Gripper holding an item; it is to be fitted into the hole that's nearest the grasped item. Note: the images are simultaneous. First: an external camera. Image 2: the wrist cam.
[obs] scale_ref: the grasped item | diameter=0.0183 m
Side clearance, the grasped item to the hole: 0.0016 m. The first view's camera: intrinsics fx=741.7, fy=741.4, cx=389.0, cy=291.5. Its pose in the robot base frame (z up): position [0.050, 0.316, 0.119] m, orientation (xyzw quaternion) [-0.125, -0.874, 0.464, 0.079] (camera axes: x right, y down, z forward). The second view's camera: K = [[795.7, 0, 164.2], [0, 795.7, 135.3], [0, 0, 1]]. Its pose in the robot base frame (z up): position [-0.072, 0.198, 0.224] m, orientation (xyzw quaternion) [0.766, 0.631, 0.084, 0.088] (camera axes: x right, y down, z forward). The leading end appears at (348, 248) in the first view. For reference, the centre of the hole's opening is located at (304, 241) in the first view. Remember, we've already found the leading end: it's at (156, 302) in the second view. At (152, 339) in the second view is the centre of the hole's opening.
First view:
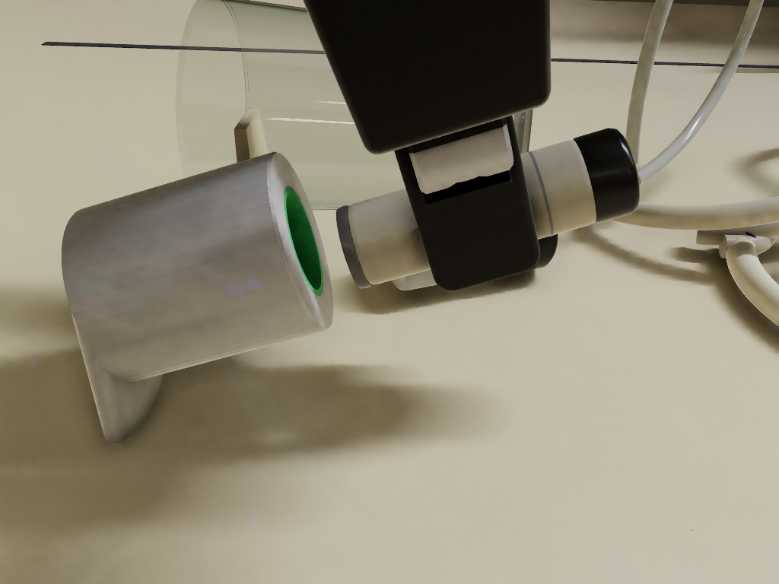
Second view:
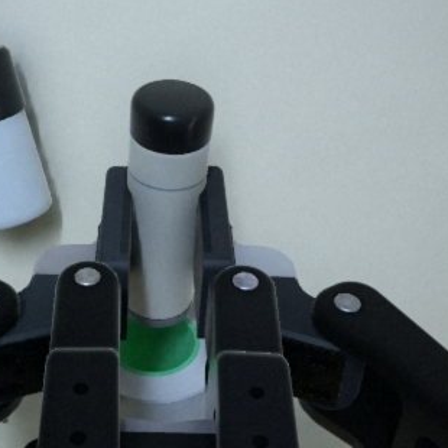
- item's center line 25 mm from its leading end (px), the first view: (461, 216)
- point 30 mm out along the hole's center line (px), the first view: (440, 203)
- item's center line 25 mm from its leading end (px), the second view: (162, 225)
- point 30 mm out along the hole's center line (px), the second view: (159, 247)
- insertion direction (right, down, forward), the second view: [-0.06, 0.85, 0.52]
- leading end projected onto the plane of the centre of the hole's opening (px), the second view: (154, 326)
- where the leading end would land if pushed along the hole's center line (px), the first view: (311, 259)
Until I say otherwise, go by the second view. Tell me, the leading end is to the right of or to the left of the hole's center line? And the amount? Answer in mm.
0.3 mm right
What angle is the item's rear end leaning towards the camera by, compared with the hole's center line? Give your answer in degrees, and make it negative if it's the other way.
1
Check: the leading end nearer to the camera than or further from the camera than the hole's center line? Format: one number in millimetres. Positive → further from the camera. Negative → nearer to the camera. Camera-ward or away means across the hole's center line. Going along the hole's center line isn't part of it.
4.5
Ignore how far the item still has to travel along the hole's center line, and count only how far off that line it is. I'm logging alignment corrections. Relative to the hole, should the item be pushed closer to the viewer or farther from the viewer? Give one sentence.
It should be pushed closer to the viewer.
